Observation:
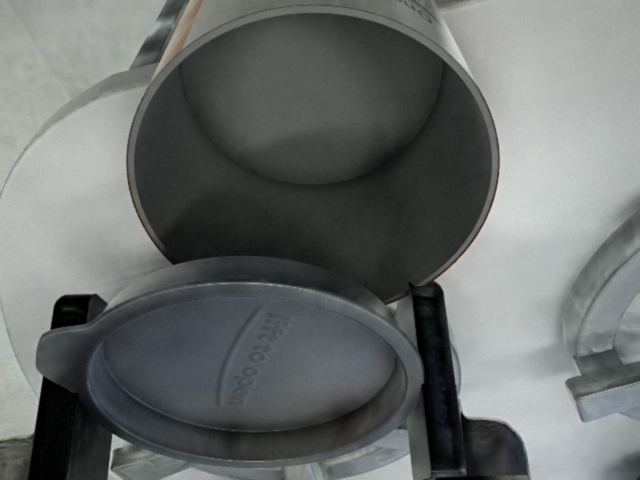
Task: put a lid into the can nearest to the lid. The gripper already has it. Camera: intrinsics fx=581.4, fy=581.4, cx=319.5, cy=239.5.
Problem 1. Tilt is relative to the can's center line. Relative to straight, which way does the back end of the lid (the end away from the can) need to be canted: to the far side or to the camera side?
Camera side
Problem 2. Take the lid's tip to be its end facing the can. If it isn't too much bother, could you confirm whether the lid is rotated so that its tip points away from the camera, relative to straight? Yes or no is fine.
No
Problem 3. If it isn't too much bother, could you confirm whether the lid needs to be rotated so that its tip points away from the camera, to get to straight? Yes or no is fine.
Yes
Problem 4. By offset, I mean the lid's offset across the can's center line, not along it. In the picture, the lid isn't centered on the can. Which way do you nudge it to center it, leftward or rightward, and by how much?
Rightward, 10 mm
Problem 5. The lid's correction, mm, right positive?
10 mm
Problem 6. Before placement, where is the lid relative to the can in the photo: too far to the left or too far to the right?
It's too far to the left.
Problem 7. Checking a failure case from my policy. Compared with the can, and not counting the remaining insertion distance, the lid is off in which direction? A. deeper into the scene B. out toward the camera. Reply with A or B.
A
